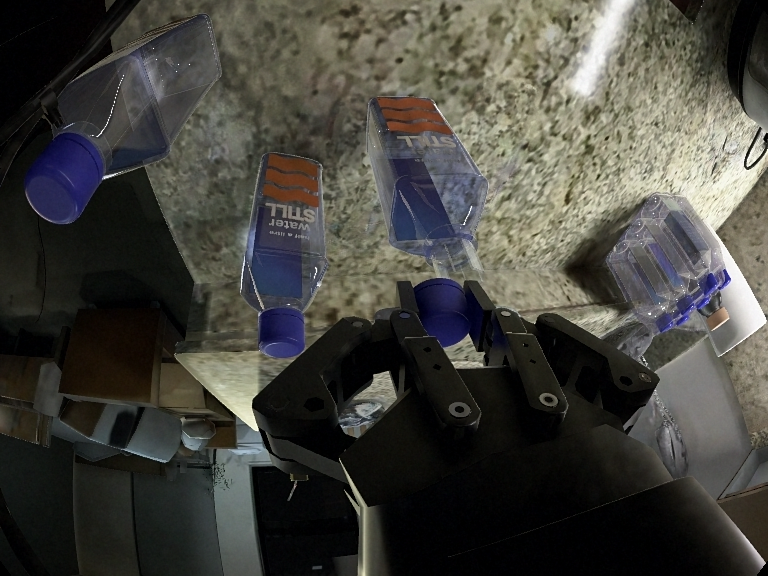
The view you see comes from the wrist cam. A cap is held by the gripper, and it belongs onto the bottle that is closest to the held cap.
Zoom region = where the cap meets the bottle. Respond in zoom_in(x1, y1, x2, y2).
zoom_in(350, 220, 520, 390)
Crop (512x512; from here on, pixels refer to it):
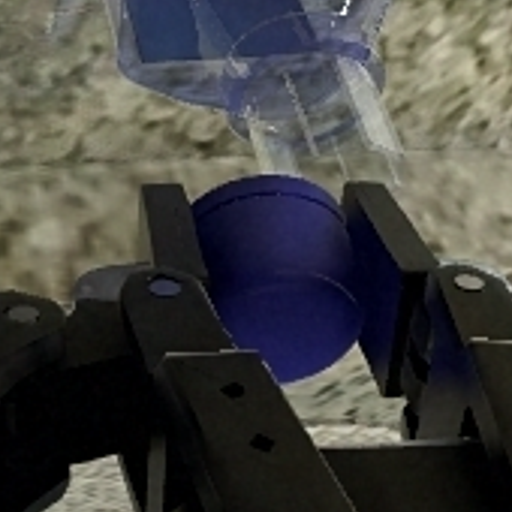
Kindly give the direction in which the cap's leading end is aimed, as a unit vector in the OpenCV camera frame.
[-0.02, -0.70, 0.72]
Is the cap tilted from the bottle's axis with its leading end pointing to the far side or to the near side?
far side
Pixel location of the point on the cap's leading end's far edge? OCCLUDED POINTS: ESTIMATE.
(278, 293)
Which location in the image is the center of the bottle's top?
(340, 187)
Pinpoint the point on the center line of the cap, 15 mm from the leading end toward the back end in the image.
(270, 304)
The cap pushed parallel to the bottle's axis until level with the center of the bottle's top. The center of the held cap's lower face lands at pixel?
(252, 217)
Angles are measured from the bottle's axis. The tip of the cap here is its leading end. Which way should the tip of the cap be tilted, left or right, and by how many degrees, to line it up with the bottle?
Left, 3.8 degrees
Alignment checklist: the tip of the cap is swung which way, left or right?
right
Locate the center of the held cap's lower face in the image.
(259, 239)
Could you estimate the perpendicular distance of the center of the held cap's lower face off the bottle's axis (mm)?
17 mm
